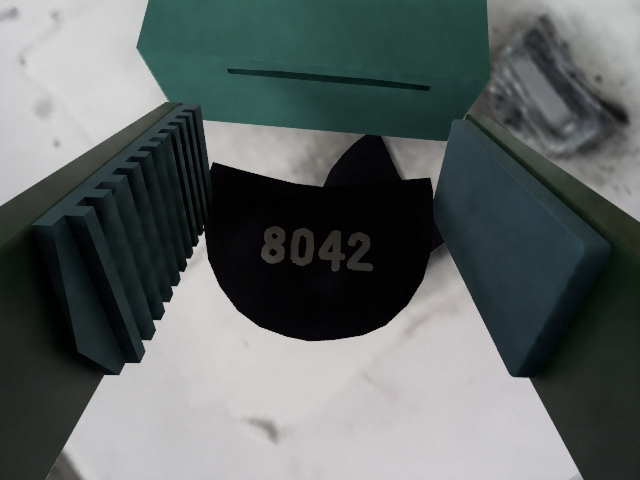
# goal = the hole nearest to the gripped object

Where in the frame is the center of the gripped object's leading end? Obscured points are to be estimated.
(322, 169)
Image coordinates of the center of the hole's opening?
(329, 78)
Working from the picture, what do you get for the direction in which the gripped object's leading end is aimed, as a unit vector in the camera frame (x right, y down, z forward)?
[0.08, -0.96, 0.28]
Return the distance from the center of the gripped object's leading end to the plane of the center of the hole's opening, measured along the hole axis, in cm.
2.73 cm
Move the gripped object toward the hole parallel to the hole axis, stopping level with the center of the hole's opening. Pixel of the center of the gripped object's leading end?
(330, 73)
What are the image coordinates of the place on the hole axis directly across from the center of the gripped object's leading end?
(320, 172)
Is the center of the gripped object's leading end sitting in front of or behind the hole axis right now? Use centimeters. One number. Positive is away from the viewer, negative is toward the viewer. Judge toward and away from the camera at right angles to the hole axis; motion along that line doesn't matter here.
-0.19
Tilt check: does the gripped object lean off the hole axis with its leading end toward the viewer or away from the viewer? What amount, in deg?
Away, 1 degree
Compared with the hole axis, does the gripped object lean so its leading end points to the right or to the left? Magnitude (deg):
0 degrees
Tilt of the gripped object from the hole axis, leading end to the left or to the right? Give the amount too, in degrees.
0 degrees
